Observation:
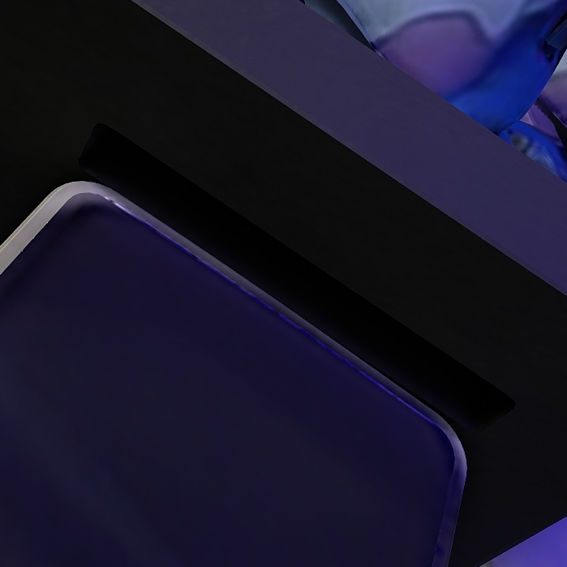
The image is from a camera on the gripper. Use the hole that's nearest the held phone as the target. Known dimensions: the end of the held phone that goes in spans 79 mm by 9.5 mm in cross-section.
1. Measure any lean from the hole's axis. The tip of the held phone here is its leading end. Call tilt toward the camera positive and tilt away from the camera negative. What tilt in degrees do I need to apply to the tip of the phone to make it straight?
-3°
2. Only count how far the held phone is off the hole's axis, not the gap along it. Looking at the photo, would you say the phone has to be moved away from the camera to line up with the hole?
No
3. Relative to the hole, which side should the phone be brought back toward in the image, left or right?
Right
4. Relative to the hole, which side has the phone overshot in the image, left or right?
Left
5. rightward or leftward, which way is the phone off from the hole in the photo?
leftward
